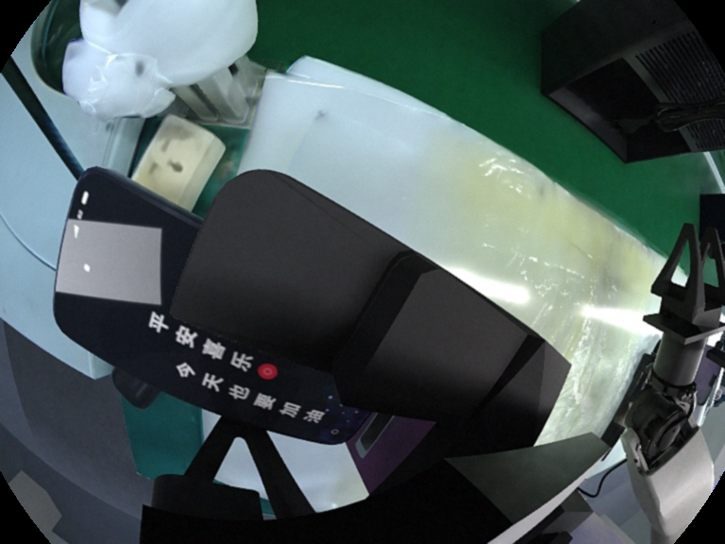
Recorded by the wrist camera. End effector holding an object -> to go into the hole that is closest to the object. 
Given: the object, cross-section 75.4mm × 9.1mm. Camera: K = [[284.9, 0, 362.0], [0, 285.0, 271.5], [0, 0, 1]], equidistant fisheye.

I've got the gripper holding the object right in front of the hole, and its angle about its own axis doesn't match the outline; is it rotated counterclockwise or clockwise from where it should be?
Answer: It's rotated 4° clockwise from where it should be.

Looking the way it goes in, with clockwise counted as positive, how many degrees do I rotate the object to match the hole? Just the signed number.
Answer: -4

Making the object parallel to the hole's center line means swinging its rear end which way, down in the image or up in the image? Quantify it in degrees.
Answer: down, 1°

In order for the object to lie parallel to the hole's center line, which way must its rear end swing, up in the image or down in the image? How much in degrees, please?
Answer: down, 1°

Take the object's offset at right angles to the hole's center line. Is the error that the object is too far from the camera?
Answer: No

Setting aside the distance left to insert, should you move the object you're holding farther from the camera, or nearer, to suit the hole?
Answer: Farther

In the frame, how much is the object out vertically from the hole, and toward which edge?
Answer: 3 mm, toward the bottom edge

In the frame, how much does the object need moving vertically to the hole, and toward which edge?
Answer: 3 mm, toward the top edge

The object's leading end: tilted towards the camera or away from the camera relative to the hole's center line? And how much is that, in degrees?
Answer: towards, 1°
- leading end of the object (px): (381, 394)
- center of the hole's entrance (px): (399, 393)
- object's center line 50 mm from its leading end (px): (284, 362)
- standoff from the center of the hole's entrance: 12 mm
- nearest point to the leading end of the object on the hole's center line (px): (380, 388)
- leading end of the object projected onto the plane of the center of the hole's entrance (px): (400, 398)
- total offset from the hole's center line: 3 mm
